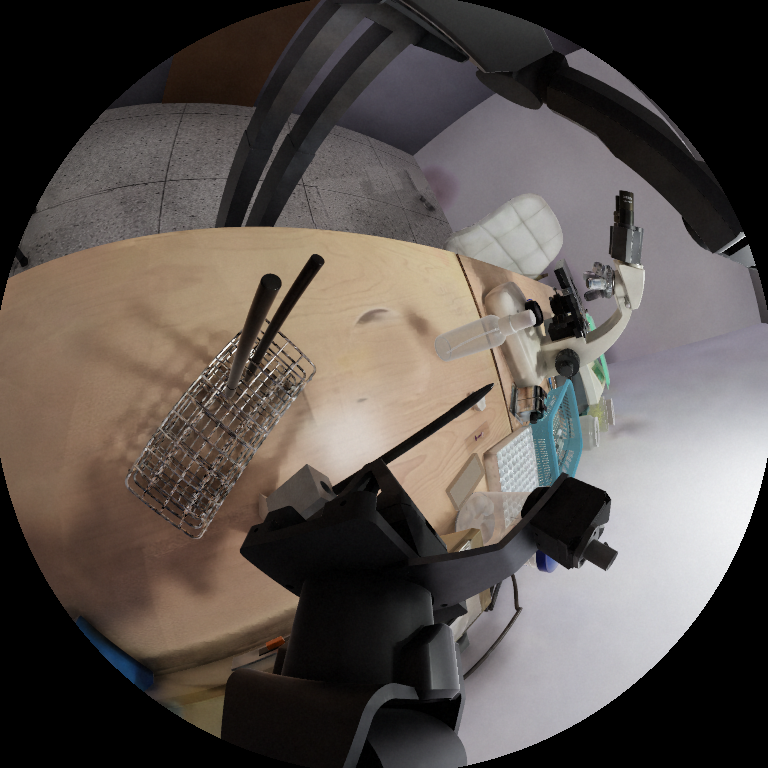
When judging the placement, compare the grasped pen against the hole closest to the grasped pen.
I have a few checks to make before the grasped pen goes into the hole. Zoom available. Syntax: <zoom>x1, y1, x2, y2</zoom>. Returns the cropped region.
<zoom>290, 440, 390, 540</zoom>
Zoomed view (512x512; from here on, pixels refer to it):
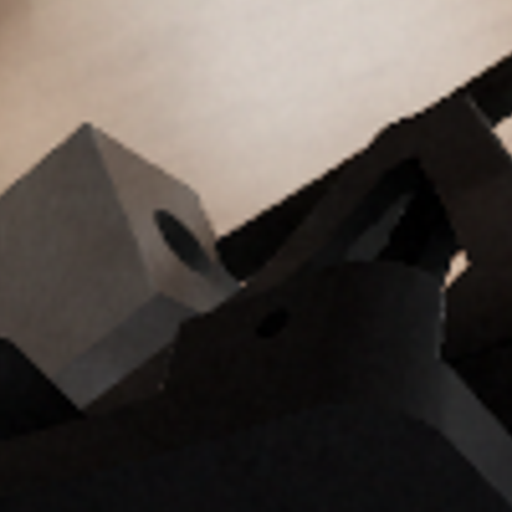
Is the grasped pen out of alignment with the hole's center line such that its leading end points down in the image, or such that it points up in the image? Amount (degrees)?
Up, 8°
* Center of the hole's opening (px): (183, 242)
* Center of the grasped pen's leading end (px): (228, 263)
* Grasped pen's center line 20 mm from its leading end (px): (340, 195)
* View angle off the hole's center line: 71°
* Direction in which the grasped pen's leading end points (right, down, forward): [-0.83, 0.55, -0.06]
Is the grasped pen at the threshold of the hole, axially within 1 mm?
Yes
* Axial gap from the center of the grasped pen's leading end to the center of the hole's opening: 1.0 mm
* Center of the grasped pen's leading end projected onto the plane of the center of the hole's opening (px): (223, 266)
